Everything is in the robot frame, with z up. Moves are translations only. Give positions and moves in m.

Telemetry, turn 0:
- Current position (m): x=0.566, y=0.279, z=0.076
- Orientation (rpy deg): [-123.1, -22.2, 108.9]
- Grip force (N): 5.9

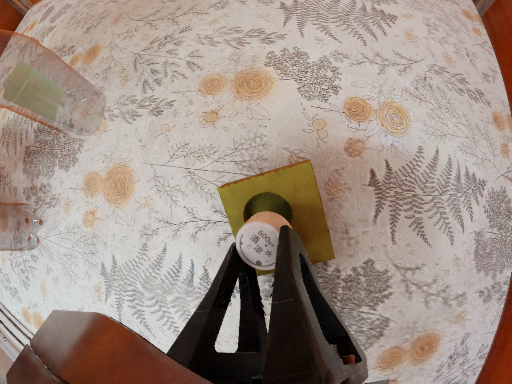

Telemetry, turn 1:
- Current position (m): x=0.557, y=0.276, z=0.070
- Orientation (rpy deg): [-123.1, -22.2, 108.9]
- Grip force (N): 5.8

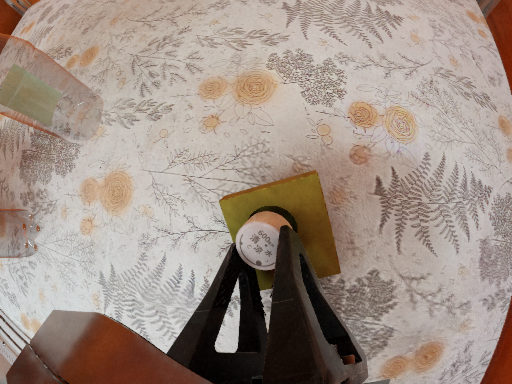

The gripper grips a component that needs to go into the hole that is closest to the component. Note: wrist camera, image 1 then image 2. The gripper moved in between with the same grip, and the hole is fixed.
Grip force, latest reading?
5.8 N
